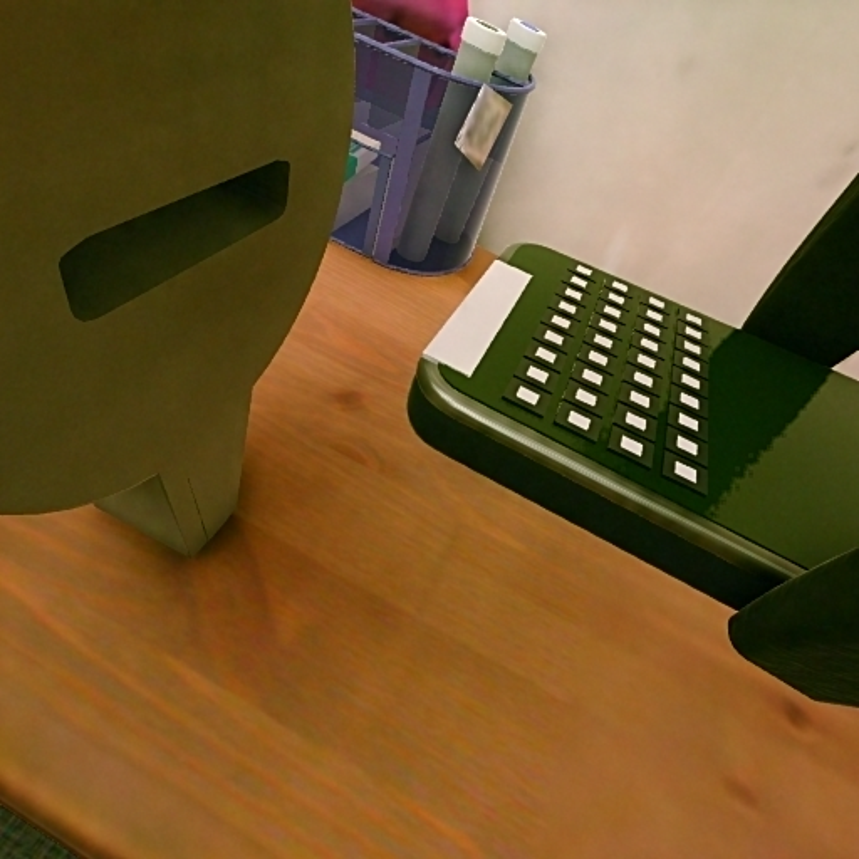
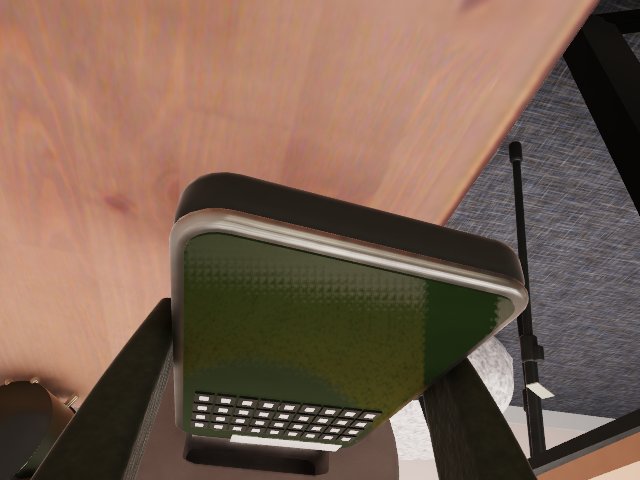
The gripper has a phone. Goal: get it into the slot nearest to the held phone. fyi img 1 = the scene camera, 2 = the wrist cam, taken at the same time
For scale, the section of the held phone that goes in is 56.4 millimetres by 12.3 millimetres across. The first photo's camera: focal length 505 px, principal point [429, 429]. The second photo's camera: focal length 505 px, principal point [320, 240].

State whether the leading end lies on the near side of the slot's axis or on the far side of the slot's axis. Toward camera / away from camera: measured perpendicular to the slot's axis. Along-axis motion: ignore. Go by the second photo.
near side
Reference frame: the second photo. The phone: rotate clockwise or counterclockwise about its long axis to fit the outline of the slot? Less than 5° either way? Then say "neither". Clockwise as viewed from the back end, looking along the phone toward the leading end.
neither
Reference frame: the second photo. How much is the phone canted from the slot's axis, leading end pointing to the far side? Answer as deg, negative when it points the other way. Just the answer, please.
1
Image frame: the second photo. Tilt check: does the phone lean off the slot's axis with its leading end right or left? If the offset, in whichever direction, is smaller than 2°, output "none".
none
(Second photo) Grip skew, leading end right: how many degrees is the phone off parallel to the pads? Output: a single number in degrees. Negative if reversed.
1
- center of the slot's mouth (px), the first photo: [201, 227]
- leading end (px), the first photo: [460, 312]
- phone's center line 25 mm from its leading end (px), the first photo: [595, 375]
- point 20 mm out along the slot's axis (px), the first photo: [296, 273]
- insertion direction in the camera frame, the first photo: [-0.89, -0.44, 0.07]
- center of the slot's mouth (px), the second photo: [258, 451]
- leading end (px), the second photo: [269, 427]
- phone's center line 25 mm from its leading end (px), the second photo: [282, 399]
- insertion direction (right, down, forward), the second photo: [-0.20, 0.61, 0.77]
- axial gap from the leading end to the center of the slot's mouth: 50.3 mm
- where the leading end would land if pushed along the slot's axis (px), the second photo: [252, 468]
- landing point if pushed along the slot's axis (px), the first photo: [205, 191]
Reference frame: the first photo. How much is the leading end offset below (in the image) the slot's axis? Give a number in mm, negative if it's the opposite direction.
-6.1
